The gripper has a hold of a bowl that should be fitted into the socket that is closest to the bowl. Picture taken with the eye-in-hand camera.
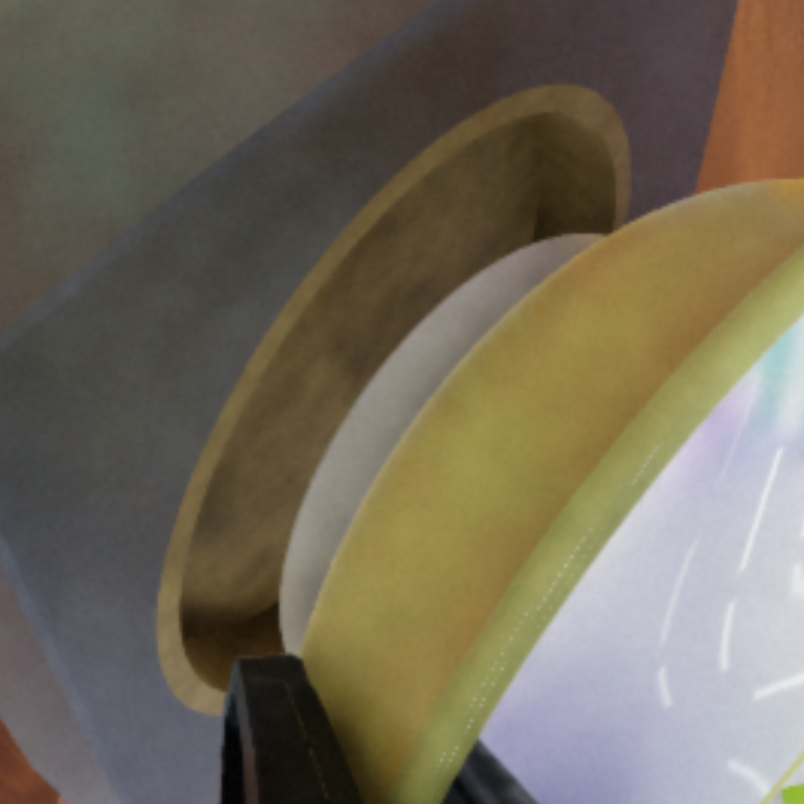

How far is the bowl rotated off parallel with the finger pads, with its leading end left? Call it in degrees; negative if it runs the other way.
+30
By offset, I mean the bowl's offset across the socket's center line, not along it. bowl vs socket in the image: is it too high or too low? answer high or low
low
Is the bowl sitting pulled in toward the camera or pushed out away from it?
Pulled in toward the camera, 4 mm.
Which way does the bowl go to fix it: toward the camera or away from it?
Away from the camera, 4 mm.
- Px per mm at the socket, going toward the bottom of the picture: 7.6
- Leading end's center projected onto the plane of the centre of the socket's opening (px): (406, 424)
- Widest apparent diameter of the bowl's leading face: 544 px
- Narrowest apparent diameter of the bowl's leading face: 267 px
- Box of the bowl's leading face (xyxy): [275, 230, 659, 700]
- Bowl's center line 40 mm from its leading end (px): (738, 666)
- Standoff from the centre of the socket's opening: 13 mm
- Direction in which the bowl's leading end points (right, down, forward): [-0.64, -0.57, 0.51]
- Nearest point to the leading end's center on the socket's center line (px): (501, 473)
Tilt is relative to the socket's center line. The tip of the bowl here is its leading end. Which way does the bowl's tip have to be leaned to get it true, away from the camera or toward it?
Toward
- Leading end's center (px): (486, 479)
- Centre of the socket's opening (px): (422, 419)
